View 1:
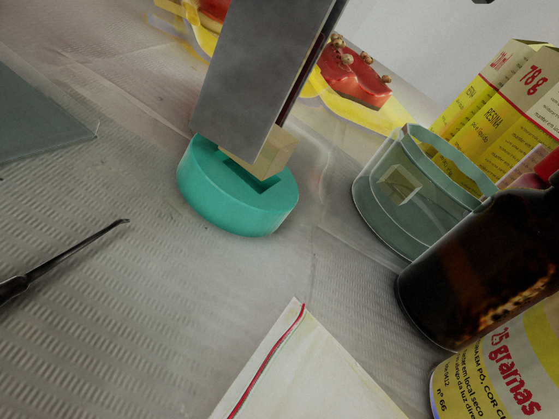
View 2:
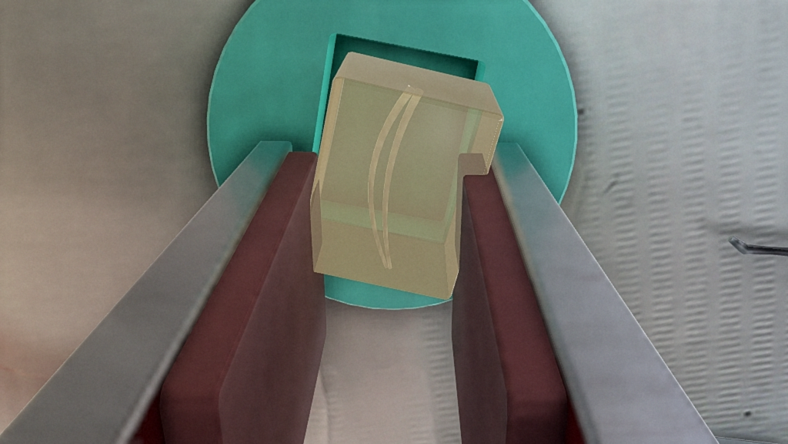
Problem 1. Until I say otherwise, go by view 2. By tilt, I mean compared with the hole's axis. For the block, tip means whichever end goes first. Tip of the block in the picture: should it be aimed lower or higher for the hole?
lower
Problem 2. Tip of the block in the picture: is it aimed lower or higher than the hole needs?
higher
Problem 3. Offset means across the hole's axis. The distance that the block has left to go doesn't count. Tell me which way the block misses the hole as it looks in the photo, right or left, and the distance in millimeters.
Right, 1.0 millimeters
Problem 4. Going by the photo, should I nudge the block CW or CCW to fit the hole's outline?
Nudge it 2° CCW.
